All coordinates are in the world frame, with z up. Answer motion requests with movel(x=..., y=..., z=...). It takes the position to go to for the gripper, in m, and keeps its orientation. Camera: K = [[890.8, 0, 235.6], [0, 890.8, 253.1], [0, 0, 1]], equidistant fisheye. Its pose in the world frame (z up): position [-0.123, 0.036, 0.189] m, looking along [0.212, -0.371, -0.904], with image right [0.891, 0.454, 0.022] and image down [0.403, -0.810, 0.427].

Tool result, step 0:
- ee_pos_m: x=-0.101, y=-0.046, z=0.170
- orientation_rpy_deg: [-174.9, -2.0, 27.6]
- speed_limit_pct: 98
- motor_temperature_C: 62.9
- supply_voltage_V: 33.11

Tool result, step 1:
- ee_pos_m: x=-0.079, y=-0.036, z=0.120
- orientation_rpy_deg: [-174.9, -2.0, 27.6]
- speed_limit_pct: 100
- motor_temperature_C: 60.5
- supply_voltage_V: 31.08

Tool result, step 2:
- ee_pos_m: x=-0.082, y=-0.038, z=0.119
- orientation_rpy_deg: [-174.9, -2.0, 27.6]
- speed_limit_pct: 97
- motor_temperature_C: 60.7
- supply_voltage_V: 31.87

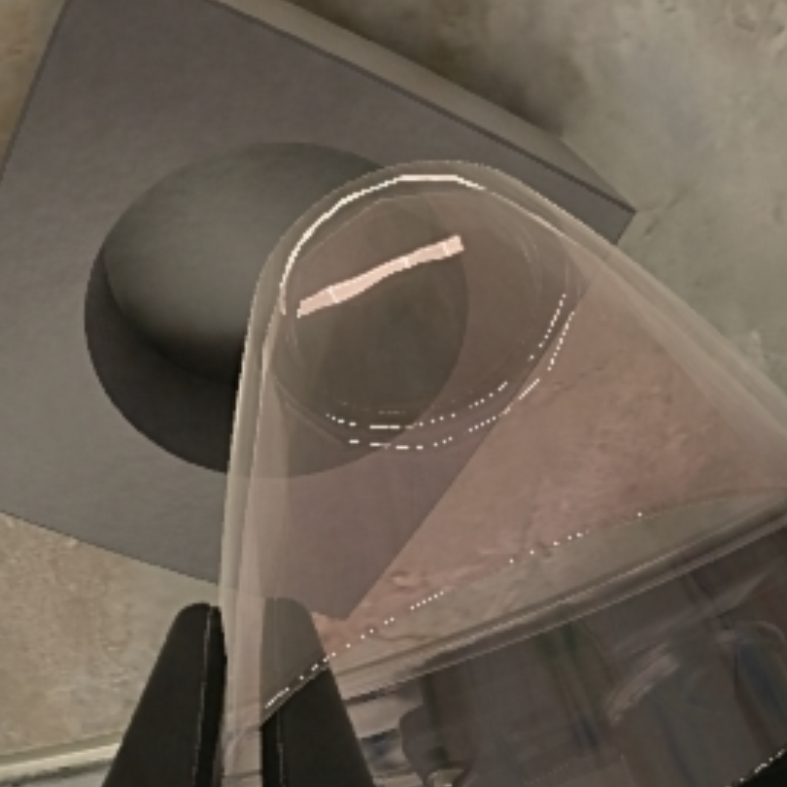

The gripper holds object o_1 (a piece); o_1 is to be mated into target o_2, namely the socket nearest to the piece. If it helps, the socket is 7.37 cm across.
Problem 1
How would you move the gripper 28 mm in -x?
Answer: movel(x=-0.110, y=-0.038, z=0.119)
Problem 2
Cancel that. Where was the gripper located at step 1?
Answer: x=-0.079, y=-0.036, z=0.120
